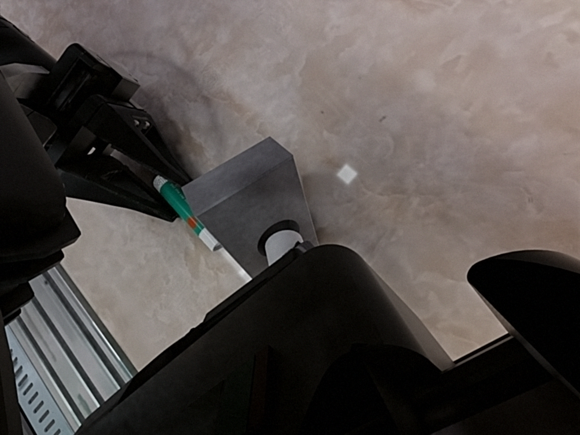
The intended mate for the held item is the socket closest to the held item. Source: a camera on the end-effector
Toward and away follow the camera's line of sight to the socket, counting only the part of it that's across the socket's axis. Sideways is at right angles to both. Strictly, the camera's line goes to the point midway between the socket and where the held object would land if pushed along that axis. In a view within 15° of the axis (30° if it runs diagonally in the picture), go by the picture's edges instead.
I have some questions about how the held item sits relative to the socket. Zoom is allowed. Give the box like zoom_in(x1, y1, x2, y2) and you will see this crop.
zoom_in(230, 200, 330, 300)
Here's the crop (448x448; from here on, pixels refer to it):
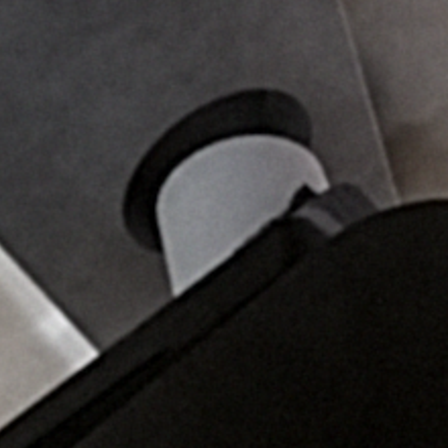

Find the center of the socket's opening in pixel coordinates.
(221, 174)

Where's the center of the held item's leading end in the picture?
(242, 199)

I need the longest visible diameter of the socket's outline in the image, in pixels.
217

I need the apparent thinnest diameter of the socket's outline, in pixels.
127

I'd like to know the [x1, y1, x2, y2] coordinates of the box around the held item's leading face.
[157, 136, 323, 257]

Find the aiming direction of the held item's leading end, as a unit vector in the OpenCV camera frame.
[-0.22, -0.62, 0.75]

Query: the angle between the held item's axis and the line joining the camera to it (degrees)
47

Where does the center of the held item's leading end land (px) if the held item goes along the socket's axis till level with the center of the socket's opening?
(222, 173)

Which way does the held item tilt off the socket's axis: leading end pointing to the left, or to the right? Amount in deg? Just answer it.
15 degrees right

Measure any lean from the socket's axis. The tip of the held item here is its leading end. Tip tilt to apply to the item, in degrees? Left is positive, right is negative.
+15°

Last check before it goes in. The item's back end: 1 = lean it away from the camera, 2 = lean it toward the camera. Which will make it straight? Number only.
1

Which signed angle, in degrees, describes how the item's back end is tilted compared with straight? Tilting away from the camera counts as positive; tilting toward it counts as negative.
-11°

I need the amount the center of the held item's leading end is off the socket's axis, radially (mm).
0.2
